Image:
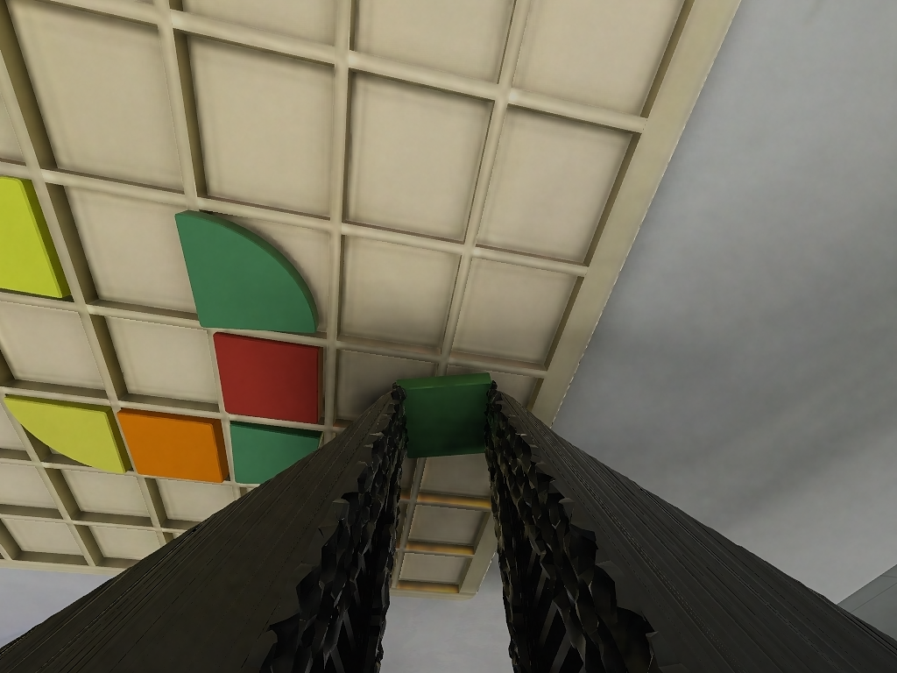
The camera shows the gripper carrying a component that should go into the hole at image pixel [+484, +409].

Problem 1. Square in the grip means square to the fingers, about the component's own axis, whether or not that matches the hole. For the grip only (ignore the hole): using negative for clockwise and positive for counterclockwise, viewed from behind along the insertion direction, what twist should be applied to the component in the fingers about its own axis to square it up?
-6°
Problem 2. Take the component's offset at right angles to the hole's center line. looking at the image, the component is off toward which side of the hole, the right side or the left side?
the left side
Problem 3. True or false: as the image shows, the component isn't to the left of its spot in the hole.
False
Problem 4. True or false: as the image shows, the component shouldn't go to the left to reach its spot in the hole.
True
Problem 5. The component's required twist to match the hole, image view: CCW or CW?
CW
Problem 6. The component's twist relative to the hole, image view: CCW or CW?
CCW
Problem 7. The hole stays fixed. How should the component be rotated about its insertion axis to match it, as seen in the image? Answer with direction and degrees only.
clockwise 15 degrees
